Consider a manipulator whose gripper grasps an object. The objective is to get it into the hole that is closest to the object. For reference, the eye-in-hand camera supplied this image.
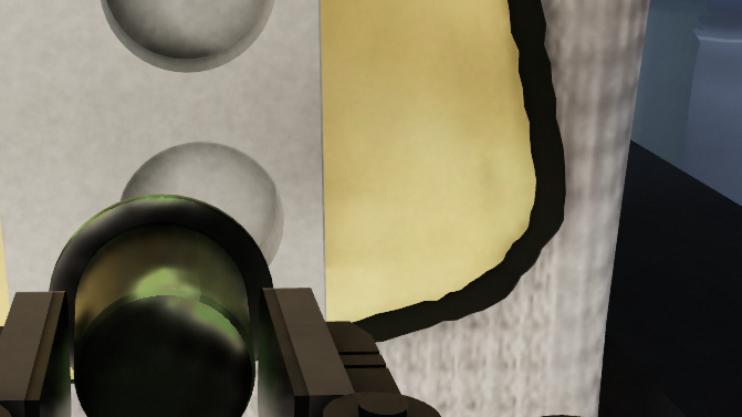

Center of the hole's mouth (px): [200, 223]
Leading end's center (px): [161, 301]
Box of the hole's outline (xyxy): [116, 141, 284, 301]
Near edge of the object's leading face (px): [153, 193]
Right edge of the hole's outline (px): [284, 217]
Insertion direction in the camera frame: [-0.01, -0.30, 0.95]
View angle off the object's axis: 20°
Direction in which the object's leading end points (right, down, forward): [-0.03, -0.27, 0.96]
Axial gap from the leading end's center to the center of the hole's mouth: 75.6 mm
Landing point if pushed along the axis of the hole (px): [160, 171]
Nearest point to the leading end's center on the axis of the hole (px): [217, 371]
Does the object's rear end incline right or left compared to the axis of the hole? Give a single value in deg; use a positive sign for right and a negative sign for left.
1
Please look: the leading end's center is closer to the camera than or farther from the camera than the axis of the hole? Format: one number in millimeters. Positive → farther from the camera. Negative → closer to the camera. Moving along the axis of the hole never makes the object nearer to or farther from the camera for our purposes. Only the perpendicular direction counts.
-12.2
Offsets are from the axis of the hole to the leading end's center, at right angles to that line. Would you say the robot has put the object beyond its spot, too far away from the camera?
No
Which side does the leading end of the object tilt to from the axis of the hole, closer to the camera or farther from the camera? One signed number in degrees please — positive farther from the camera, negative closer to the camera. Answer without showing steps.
1
